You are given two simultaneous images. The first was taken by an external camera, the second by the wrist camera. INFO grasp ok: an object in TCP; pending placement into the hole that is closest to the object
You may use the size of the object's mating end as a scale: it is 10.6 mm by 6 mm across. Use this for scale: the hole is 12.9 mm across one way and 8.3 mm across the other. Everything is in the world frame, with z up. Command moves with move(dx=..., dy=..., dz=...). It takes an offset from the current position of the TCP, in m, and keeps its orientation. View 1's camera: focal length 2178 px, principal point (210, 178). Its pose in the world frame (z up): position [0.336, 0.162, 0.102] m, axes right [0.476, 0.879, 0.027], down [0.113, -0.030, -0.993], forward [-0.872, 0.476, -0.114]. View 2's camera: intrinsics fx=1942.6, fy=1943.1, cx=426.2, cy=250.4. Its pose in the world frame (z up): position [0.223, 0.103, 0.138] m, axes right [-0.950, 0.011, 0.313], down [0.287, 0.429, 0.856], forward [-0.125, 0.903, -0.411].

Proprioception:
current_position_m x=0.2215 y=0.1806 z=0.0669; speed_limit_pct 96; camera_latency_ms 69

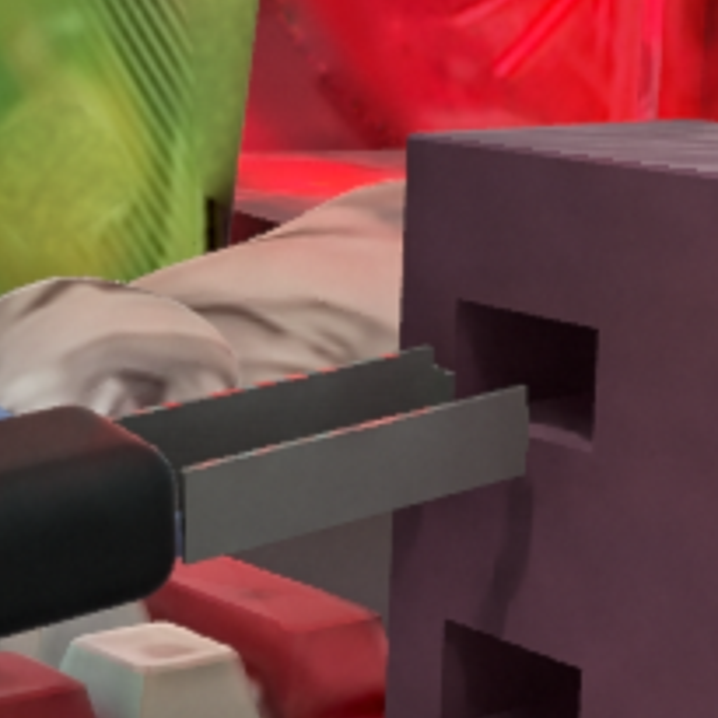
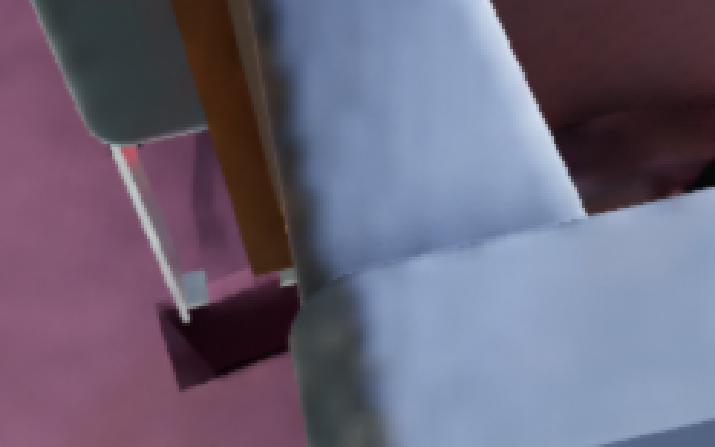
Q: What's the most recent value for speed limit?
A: 96%

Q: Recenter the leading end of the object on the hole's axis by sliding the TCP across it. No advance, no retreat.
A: move(dx=0.0016, dy=0.0003, dz=0.0023)
